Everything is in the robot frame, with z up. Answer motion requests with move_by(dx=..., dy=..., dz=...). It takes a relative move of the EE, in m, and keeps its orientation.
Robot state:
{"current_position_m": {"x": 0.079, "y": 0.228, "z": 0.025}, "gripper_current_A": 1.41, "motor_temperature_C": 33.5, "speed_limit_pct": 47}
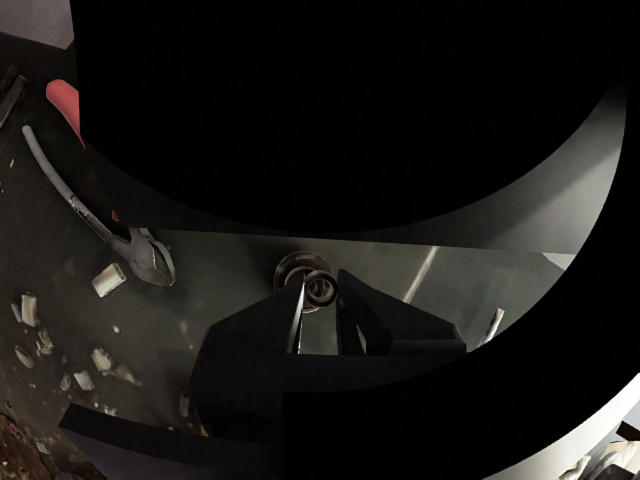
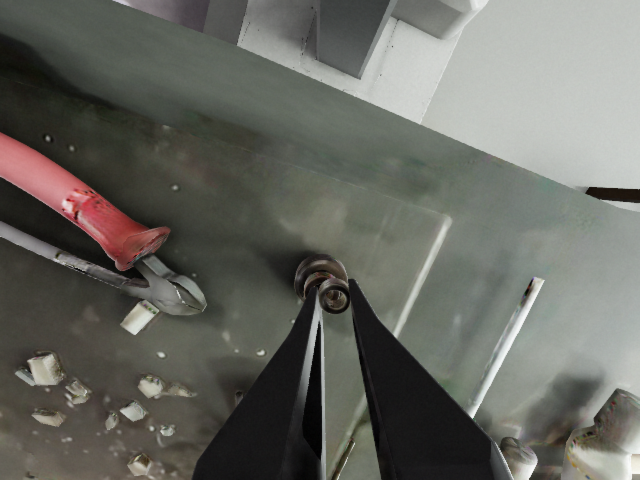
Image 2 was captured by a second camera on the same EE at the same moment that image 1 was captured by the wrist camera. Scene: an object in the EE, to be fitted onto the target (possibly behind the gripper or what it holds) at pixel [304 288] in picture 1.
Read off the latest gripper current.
1.41 A
